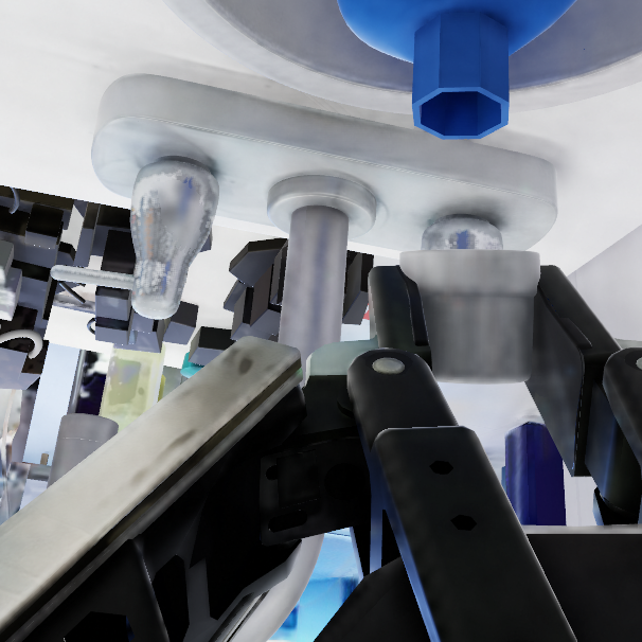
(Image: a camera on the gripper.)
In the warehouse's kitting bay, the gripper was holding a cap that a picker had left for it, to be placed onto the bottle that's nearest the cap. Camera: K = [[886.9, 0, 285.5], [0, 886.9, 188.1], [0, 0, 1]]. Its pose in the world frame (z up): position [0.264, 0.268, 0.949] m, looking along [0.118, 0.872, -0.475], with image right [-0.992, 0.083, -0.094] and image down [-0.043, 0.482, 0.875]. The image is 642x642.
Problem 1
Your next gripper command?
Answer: Swing the cap's tail end 22° towards the camera, pivoting on its leading end. Shift the cap 2 mm left and 1 mm towards the camera. Then slide it straight on.
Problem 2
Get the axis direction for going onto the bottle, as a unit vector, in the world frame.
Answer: [0.00, 0.00, -1.00]
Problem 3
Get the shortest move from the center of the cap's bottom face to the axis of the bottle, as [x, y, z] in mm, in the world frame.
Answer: [1.6, -0.9, 0.0]
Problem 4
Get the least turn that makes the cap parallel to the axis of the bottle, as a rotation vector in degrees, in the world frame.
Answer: [22, 3, 0]
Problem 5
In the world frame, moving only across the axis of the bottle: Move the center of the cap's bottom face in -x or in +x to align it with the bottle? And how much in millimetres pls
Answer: +x, 2 mm
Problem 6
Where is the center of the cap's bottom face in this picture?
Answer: (468, 252)
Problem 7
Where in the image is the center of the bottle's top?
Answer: (460, 115)
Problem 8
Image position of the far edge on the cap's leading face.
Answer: (468, 255)
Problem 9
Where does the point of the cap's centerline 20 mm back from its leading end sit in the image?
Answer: (470, 362)
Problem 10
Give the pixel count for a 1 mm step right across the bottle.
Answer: 5.1
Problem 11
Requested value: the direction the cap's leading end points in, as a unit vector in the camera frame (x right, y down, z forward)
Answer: [0.01, -0.99, 0.12]
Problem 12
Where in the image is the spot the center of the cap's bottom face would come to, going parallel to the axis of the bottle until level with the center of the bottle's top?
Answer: (468, 117)
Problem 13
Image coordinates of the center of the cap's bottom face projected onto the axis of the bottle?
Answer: (460, 249)
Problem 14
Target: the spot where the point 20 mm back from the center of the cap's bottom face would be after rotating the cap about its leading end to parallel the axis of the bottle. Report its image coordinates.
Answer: (469, 356)
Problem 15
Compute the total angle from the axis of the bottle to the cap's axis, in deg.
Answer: 22°
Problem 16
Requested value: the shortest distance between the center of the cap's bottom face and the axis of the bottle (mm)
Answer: 2 mm
